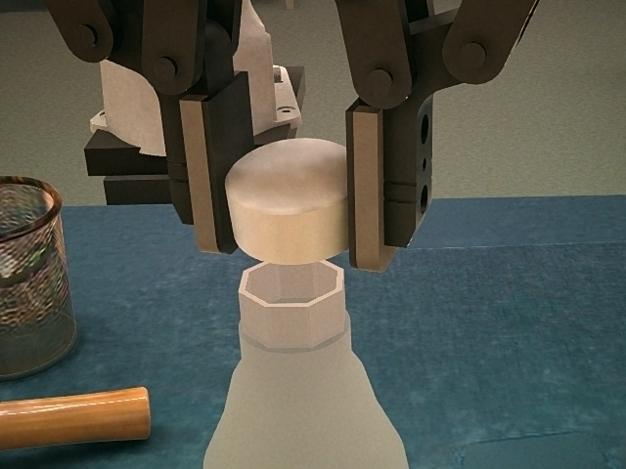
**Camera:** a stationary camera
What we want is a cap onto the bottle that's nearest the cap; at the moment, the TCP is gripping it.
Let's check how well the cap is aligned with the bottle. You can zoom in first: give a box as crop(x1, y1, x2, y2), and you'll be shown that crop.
crop(210, 170, 410, 370)
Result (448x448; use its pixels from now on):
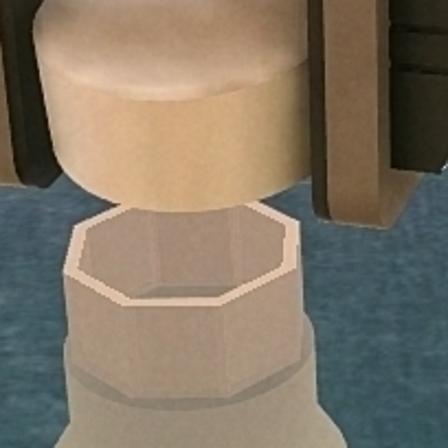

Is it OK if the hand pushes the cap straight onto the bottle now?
No. Swing the cap's upper end 3 degrees right and 8 degrees away from the camera, pivoting on its lower end. Move the cap 2.9 mm left and 3.2 mm toward the camera. Then slide it straight on.

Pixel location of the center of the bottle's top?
(182, 246)

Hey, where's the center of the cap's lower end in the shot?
(202, 120)

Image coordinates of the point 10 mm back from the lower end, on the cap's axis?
(191, 37)

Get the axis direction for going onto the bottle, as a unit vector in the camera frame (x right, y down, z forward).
[0.06, 0.89, 0.45]

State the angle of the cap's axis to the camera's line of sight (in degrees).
55 degrees

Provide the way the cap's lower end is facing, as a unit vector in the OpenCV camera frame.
[0.11, 0.81, 0.58]

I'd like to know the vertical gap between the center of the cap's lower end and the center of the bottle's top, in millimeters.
12.6 mm

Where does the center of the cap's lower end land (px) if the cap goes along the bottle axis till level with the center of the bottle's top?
(210, 229)
